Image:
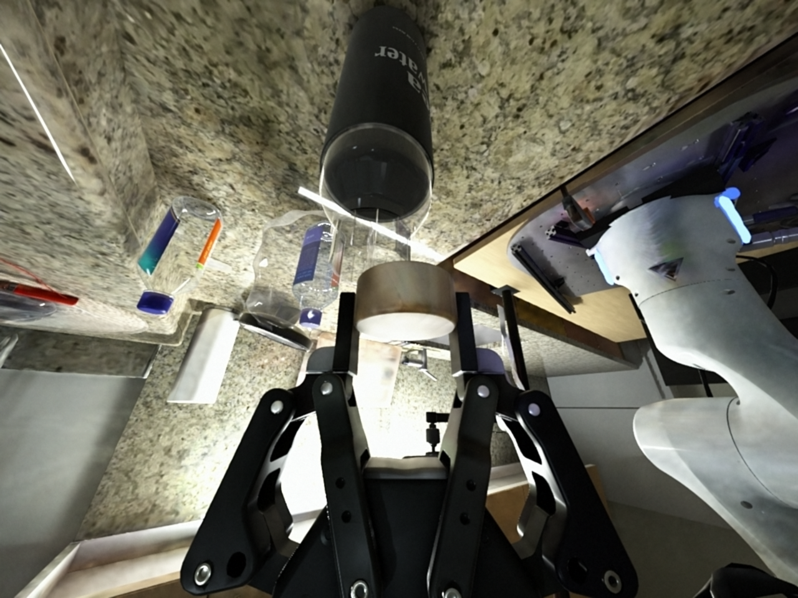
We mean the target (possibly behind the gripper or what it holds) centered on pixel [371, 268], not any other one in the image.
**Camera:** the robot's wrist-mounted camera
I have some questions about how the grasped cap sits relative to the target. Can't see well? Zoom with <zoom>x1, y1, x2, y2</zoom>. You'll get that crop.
<zoom>290, 130, 580, 420</zoom>
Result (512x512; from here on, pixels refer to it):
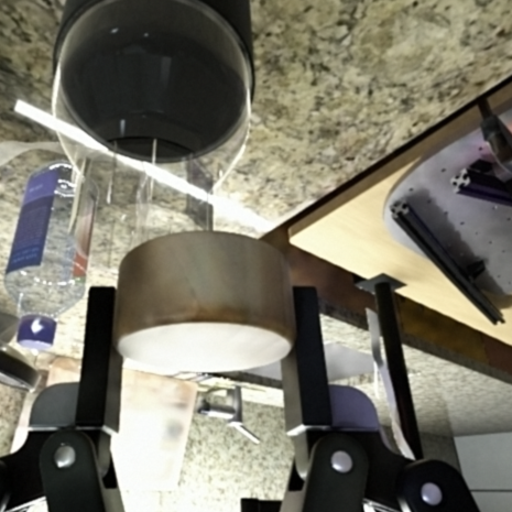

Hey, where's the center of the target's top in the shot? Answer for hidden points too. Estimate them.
(143, 244)

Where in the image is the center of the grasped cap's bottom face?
(203, 275)

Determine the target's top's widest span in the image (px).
147 px

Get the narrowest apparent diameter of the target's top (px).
78 px

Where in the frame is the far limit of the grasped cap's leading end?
(197, 307)

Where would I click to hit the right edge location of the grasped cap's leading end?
(287, 278)

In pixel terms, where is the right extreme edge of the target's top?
(215, 248)

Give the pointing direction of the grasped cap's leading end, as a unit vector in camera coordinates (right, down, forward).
[0.01, -0.92, 0.40]

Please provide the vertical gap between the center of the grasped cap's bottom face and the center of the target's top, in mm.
9 mm

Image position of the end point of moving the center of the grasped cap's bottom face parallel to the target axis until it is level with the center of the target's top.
(204, 249)

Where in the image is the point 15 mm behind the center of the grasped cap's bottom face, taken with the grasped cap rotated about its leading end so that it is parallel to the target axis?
(203, 322)

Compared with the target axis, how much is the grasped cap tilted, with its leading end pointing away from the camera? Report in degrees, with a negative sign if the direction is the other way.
-1.6

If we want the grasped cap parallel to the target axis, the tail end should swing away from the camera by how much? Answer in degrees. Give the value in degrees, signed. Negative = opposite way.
-1.6

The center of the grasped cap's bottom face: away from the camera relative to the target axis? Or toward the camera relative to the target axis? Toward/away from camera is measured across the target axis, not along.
away

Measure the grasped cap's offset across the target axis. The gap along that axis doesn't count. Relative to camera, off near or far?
Far
